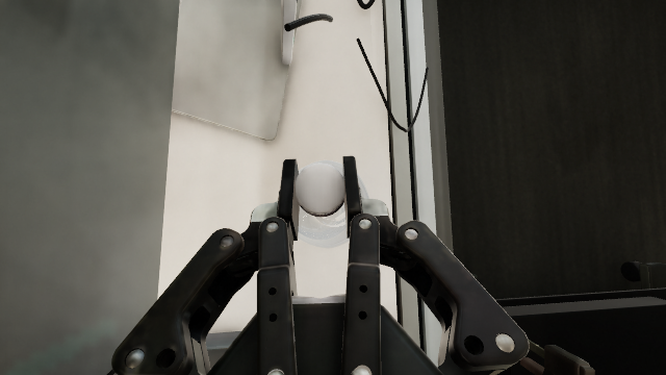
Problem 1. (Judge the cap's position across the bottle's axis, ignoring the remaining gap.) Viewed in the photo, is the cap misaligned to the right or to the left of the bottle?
Left
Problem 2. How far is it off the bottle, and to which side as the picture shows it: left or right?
8.2 mm to the left
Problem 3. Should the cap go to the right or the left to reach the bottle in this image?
The right
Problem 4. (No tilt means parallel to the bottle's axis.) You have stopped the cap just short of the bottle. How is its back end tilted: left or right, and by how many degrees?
Left, 7°
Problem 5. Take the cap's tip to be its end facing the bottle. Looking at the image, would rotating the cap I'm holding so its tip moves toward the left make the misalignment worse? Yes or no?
No
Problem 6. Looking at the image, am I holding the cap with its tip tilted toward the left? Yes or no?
No
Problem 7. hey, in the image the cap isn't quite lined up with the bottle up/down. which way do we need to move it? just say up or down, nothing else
down
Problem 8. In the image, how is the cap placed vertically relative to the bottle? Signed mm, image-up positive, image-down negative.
+5.7 mm
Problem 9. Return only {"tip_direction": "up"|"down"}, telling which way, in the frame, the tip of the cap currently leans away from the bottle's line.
{"tip_direction": "down"}
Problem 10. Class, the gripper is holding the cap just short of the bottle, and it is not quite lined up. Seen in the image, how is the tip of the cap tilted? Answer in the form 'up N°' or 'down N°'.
down 4°
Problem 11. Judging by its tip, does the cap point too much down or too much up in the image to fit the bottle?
down
